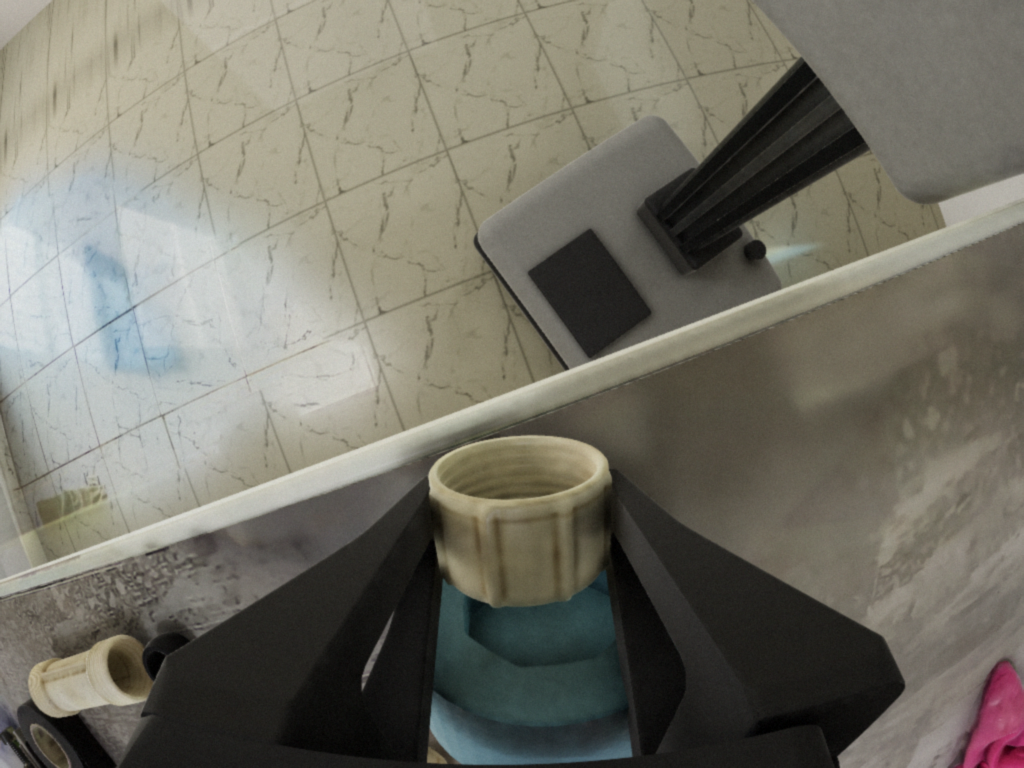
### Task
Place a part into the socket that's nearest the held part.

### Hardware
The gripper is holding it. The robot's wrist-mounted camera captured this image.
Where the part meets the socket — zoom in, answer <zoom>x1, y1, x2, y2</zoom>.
<zoom>320, 408, 680, 768</zoom>
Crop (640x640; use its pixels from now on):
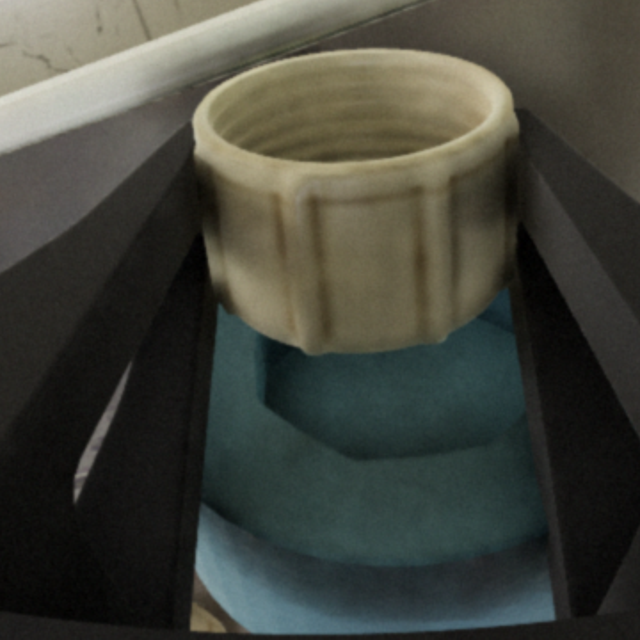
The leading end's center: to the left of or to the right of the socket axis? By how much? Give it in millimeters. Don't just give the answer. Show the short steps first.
Leading end at (364, 277), socket at (403, 344)
Gap along the axis ≈ 13.3 mm
Pushed straight in, it lands at (369, 349)
Its miss has a component of 34.4 px left
Scale that way ≈ 7.33 px/mm
Offset = 34.4 / 7.33 = 4.7 mm
Answer: Left, 4.7 mm
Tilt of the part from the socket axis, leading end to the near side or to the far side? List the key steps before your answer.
If it were straight, the part would be seen about 50° from end-on
It's seen about 57° from end-on
Its rear end leans 57 - 50 = 7° to the far side, so its leading end points to the near side
Answer: Near side
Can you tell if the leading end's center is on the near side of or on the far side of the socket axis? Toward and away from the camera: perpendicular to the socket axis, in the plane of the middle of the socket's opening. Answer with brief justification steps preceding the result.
Leading end at (364, 277), socket at (403, 344)
Gap along the axis ≈ 13.3 mm
Pushed straight in, it lands at (369, 349)
Its miss has a component of 3.8 px to the near side
Scale that way ≈ 4.94 px/mm
Offset = 3.8 / 4.94 = 0.8 mm
Answer: Near side
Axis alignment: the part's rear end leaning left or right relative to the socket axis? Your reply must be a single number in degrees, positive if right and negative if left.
0
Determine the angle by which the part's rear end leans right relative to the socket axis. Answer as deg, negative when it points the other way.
0
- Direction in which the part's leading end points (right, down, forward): [0.07, 0.97, 0.22]
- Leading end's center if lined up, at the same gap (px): (400, 271)
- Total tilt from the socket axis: 7°
